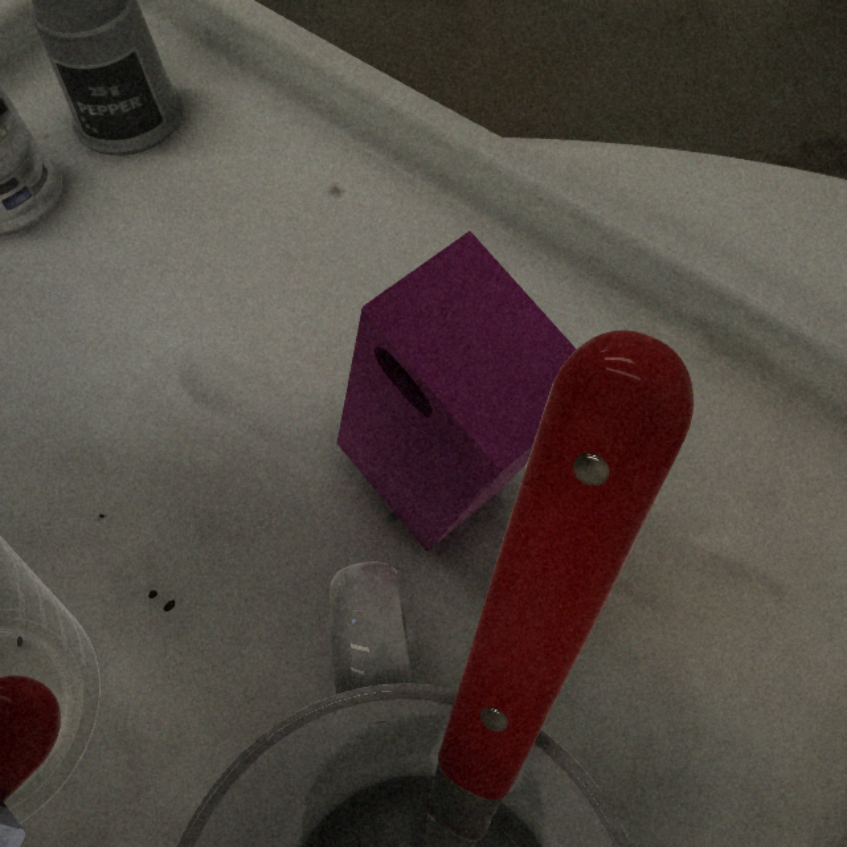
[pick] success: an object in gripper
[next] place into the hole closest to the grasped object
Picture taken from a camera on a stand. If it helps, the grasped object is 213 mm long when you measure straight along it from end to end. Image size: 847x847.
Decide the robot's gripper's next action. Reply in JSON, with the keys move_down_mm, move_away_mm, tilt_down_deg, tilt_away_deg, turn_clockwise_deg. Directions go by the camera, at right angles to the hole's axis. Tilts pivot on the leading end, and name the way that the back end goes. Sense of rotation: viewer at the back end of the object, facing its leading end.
{"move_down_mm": -5.5, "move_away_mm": 1.4, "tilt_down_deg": -8, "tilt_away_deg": 5, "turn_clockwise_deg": 0}
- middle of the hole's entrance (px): (403, 381)
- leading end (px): (47, 686)
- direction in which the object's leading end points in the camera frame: [0.64, -0.68, 0.37]
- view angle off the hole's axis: 72°
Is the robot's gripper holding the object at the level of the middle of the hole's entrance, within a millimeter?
no
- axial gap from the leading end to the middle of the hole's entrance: 89.9 mm
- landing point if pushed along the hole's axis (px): (420, 401)
